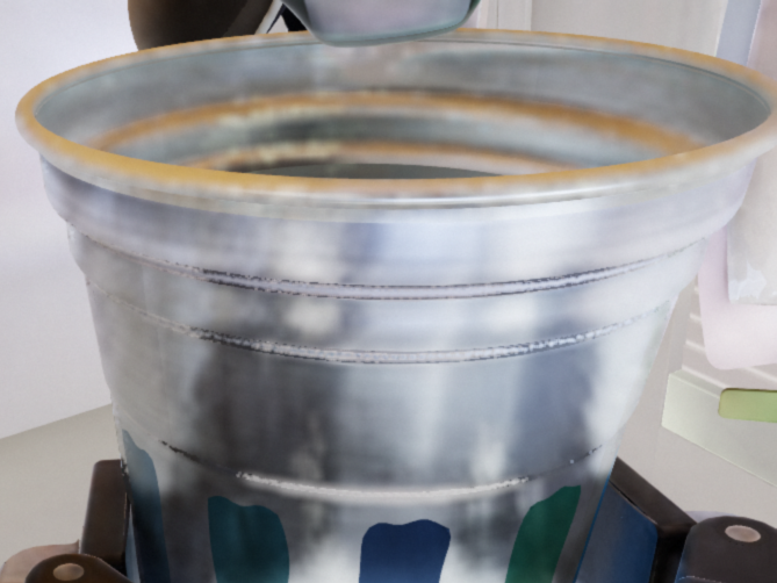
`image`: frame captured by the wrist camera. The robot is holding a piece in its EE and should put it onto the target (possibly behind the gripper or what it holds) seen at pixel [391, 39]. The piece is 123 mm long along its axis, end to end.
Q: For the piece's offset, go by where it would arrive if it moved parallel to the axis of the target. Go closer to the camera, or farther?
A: Closer.
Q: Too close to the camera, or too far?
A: Too far.
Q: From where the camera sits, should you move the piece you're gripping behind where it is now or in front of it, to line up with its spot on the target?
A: In front
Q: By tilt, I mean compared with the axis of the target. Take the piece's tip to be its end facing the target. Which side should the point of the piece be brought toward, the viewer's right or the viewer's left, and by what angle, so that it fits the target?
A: The viewer's left, 6°
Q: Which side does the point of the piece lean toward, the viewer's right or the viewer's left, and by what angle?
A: The viewer's right, 6°
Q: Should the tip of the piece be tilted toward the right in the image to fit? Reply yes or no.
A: no
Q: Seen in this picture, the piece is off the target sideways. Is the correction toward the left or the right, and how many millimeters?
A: Toward the right, 1.8 mm
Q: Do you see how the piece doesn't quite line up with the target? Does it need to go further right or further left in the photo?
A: It needs to go further right.
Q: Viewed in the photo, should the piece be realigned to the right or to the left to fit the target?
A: Right
